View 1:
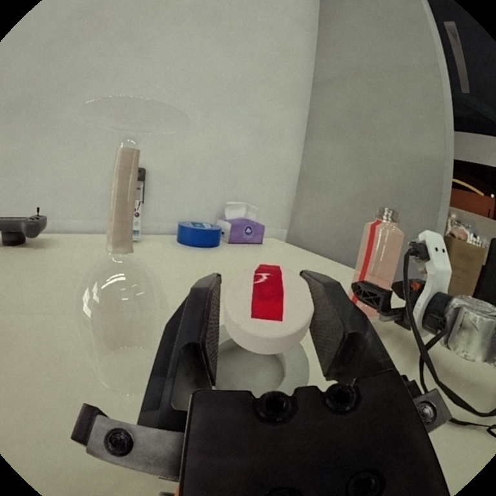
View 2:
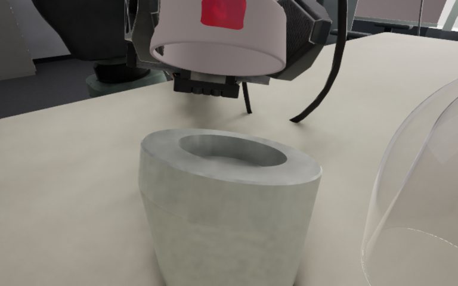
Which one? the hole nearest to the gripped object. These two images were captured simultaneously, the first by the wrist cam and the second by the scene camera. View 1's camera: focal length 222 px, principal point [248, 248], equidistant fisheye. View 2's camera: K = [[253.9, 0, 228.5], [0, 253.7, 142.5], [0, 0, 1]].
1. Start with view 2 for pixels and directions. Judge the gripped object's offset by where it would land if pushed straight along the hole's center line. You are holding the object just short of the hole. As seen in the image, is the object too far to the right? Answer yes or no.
No
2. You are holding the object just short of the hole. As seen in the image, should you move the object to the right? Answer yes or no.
Yes
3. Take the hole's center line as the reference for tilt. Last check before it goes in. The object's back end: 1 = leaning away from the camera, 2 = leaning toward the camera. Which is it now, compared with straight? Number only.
1
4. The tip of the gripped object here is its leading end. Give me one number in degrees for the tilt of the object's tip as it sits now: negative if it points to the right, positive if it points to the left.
-3.5°
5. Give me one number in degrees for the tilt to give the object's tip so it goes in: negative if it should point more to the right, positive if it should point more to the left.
+3.5°
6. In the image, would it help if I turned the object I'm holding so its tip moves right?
No
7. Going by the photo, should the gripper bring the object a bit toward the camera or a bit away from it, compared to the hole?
A bit away from the camera, 12.4 mm.
